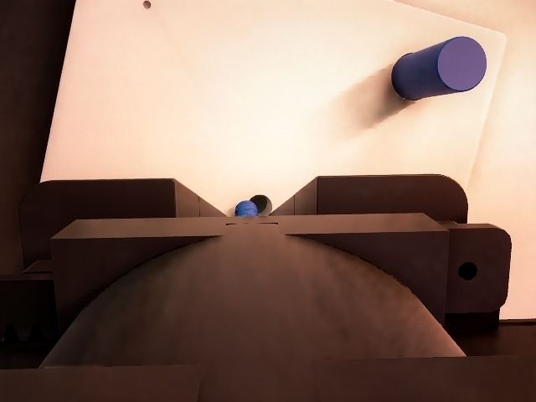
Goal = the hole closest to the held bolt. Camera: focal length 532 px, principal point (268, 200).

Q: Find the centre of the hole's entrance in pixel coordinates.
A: (259, 207)
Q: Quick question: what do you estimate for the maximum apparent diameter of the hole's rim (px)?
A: 25
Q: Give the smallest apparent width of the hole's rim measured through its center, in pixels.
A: 24
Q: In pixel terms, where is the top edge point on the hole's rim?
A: (259, 194)
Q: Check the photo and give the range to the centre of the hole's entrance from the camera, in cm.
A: 19.1 cm
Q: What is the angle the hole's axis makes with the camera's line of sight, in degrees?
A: 10
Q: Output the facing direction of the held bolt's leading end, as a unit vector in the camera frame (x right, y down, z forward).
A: [-0.06, -0.33, 0.94]
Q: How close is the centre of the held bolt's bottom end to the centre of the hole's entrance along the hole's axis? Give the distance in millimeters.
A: Can't tell exactly from nearly end-on: about 0 to 5 mm. A look from the side would help.
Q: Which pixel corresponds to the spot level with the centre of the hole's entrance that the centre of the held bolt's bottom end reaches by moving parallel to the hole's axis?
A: (245, 210)
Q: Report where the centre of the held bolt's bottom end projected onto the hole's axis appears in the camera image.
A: (260, 208)
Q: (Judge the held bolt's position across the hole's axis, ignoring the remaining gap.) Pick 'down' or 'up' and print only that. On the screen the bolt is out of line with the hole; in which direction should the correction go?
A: up
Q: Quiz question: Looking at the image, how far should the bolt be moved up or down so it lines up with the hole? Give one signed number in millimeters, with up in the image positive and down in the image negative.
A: +1 mm
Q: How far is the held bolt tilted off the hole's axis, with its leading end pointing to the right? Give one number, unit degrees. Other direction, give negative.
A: 3
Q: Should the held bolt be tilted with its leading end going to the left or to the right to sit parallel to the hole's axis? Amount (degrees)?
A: 3° left
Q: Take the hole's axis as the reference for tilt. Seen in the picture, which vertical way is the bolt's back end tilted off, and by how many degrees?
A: Down, 12°
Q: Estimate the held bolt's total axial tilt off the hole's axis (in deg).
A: 12
